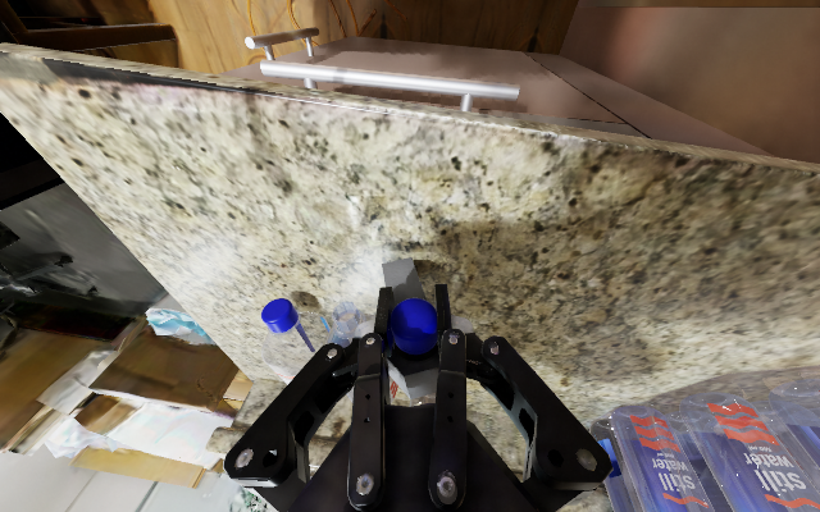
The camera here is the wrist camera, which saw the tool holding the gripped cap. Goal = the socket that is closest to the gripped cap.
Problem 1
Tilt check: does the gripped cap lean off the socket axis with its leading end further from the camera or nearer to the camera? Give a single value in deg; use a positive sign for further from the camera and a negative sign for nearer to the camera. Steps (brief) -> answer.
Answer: Leading end at (416, 333)
20 mm back along its center line: (413, 316)
If it were straight, that would be at (413, 315)
The difference has a component of 0.9 px nearer to the camera
At about 1.42 px/mm, that's 0.9 / 1.42 = 0.6 mm
Its rear end leans asin(0.6 / 20) = 2° that way, so its leading end points further from the camera
Final answer: 2

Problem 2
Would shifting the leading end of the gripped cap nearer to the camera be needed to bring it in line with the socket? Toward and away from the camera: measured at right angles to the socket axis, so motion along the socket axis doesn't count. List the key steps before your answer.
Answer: Leading end at (416, 333), socket at (416, 336)
Gap along the axis ≈ 1.9 mm
Pushed straight in, it lands at (416, 334)
Its miss has a component of 2.1 px further from the camera
Scale that way ≈ 1.39 px/mm
Offset = 2.1 / 1.39 = 1.5 mm
Final answer: yes

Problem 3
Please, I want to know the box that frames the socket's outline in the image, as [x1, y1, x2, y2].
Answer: [391, 315, 442, 361]

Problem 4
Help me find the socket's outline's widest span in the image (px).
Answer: 51 px

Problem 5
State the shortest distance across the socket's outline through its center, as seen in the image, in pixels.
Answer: 46 px

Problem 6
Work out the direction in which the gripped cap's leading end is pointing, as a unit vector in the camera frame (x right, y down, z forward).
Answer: [0.11, 0.71, 0.70]

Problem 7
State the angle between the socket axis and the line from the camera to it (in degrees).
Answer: 30°
